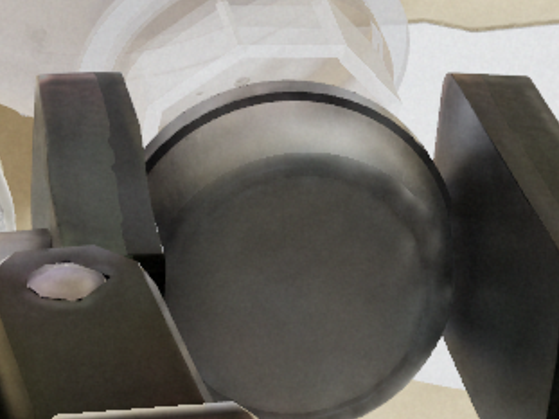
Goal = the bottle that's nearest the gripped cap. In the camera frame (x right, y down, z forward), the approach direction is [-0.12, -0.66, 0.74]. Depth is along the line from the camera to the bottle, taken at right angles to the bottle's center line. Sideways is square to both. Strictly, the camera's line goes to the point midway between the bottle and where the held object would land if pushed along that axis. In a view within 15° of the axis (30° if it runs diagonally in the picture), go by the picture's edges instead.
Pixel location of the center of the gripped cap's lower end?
[278, 243]
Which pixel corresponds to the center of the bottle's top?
[266, 147]
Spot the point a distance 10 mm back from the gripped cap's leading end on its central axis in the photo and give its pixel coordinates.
[294, 290]
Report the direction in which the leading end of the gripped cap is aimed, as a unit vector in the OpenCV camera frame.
[0.03, -0.33, 0.94]
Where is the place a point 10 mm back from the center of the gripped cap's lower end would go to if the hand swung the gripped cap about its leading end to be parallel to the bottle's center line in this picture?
[308, 328]
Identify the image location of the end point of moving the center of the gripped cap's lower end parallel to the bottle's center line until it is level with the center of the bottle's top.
[256, 184]
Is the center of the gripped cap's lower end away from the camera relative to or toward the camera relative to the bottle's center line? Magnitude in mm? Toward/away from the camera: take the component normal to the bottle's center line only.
away, 4 mm
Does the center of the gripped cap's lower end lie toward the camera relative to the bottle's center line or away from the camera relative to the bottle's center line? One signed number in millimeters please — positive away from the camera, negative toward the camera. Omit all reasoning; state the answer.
+4
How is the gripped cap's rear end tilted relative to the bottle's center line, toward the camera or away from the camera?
toward
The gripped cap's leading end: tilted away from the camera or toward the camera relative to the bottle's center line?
away
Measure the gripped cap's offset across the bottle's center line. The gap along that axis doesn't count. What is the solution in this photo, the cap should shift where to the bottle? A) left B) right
B
